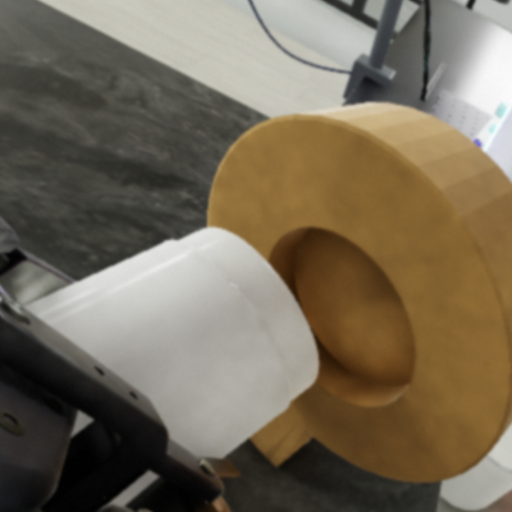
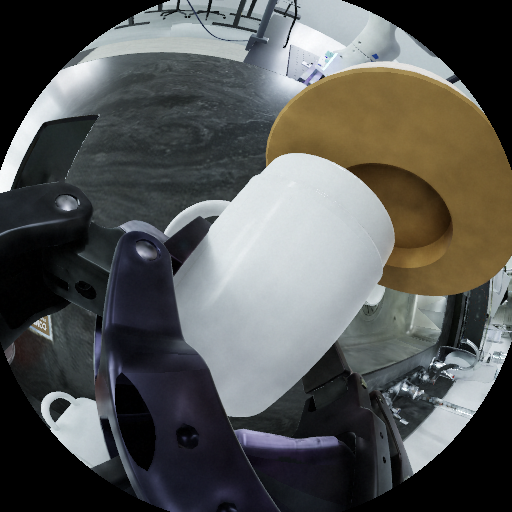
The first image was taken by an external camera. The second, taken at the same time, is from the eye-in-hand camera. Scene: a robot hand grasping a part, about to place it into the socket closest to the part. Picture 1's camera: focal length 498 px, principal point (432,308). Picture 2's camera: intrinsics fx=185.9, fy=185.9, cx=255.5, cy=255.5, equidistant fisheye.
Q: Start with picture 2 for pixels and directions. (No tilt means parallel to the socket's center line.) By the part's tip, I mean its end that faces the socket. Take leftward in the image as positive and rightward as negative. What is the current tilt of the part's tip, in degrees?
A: -8°

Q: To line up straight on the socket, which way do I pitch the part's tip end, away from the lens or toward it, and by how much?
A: Away from the lens, 9°

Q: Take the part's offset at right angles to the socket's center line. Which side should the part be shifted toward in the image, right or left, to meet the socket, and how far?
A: Right, 27.7 mm

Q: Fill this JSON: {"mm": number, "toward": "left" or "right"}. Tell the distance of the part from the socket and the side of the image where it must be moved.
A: {"mm": 27.7, "toward": "right"}

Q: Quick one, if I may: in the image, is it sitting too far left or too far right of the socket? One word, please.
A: left
